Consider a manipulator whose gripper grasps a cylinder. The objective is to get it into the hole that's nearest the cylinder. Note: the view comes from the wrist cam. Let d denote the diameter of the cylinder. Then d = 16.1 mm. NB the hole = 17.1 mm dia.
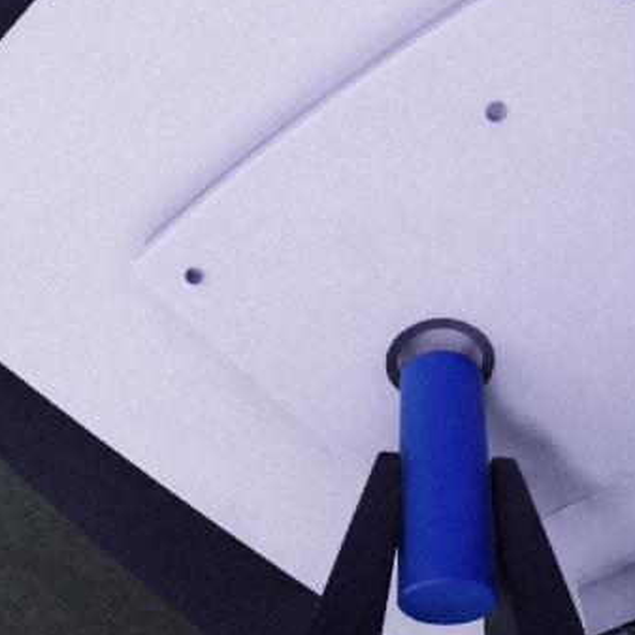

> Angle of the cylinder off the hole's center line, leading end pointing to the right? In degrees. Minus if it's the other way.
3
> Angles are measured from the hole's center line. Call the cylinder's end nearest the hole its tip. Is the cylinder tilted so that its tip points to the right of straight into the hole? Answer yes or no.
yes
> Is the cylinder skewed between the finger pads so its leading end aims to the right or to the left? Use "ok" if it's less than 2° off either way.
ok
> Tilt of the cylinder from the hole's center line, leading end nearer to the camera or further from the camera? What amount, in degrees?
7° nearer
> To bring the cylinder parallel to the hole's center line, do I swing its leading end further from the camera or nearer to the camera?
Further
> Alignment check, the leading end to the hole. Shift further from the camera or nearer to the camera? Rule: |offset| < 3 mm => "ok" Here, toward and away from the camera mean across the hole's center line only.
ok
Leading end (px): [441, 377]
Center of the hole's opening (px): [440, 363]
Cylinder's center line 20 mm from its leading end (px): [443, 458]
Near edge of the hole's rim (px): [437, 328]
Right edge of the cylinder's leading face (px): [482, 375]
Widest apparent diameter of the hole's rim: 86 px
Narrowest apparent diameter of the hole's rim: 67 px
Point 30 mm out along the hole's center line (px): [450, 470]
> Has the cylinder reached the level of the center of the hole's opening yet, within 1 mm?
No
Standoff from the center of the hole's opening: 4.5 mm
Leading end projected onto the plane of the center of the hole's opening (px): [440, 364]
